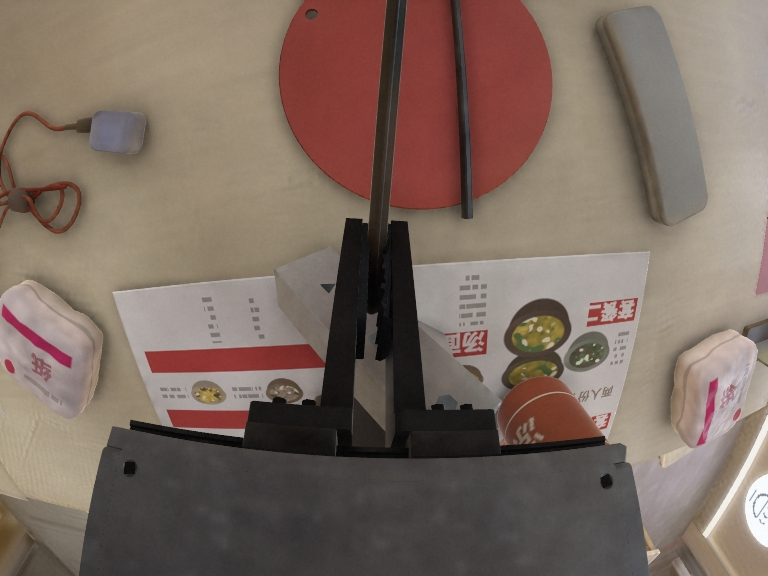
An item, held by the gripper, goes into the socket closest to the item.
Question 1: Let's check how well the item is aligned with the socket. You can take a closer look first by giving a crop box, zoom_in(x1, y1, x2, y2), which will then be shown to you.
zoom_in(280, 220, 440, 380)
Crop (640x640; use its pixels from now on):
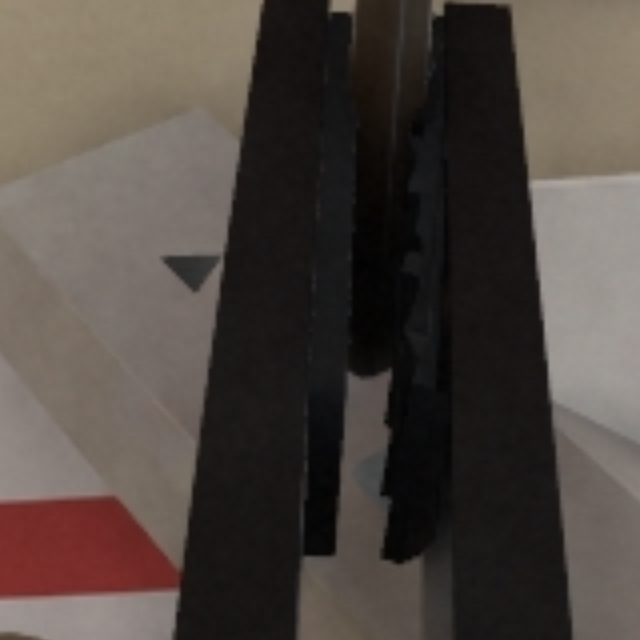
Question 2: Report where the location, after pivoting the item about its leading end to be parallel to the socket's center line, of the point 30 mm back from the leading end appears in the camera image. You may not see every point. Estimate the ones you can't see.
x=391, y=120
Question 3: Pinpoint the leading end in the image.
x=367, y=356
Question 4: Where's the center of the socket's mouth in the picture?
x=403, y=478
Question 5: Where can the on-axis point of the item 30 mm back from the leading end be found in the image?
x=386, y=97
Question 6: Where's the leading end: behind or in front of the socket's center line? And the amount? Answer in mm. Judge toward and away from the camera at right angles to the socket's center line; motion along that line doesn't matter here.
In front, 4 mm
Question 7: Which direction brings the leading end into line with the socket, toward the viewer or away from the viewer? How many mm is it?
Away, 4 mm
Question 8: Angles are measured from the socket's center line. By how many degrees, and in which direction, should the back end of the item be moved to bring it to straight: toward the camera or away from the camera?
7°, toward the camera
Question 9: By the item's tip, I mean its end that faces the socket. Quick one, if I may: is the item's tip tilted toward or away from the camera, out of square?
Toward
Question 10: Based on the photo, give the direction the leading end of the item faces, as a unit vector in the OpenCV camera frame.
[-0.08, 0.82, 0.56]
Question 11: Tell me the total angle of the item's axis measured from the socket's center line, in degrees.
8 degrees
